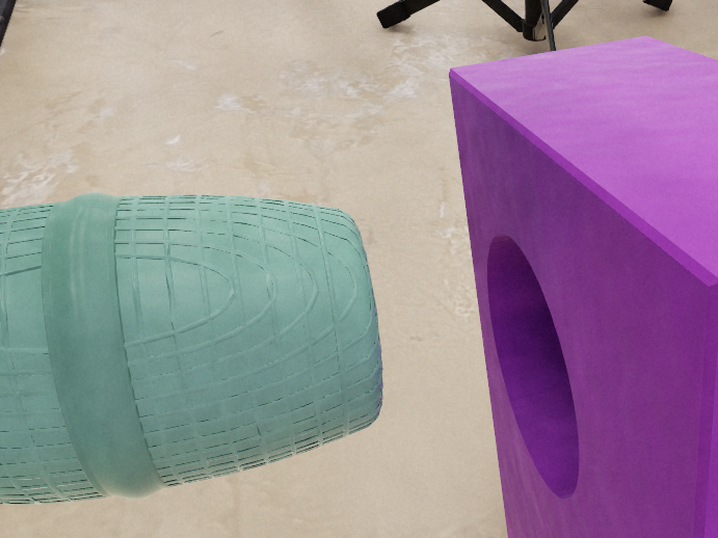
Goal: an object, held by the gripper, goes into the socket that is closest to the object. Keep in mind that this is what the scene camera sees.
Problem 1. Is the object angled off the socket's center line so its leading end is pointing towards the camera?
No
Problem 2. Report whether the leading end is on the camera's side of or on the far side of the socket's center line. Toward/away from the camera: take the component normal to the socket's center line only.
Camera's side
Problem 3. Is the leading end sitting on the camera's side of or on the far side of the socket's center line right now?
Camera's side
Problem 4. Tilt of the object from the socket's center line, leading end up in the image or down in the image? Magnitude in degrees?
Down, 6°
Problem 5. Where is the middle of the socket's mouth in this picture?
(527, 367)
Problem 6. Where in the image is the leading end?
(370, 316)
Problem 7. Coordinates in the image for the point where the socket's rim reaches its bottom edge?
(559, 497)
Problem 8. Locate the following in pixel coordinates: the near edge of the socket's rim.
(566, 366)
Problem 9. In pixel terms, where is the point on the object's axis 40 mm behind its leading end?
(106, 348)
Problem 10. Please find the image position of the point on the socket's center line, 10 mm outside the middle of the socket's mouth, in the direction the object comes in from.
(473, 381)
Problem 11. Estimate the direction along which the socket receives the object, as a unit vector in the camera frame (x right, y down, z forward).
[0.95, -0.24, 0.21]
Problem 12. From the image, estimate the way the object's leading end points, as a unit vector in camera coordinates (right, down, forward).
[0.95, -0.14, 0.28]
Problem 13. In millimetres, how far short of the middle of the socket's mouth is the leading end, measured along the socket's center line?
24.6 mm
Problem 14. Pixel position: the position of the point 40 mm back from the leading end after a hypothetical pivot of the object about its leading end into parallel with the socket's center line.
(116, 375)
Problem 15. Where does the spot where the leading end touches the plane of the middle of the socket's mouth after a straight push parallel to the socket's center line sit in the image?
(511, 284)
